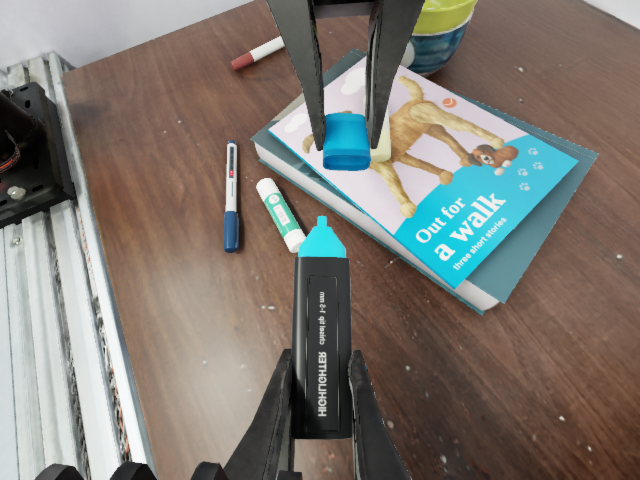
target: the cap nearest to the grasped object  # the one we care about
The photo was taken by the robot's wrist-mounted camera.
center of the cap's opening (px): [346, 163]
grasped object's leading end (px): [322, 215]
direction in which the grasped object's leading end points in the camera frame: [0.01, -0.92, 0.40]
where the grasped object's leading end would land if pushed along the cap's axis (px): [321, 167]
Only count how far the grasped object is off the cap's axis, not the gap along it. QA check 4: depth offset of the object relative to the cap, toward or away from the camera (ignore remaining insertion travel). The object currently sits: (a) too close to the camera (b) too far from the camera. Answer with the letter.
b
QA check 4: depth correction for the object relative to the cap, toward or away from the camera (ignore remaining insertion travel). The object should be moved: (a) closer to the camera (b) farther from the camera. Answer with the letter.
a
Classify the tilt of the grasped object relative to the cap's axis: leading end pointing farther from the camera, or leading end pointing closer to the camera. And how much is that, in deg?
0.7° closer
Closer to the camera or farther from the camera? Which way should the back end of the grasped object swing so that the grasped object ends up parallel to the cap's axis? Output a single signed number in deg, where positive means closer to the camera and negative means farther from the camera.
0.7
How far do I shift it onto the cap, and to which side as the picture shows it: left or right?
14 mm to the right
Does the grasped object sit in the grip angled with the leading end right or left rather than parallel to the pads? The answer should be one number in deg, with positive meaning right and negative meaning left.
0.3
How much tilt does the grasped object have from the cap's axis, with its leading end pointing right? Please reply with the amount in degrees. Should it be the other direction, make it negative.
0.8
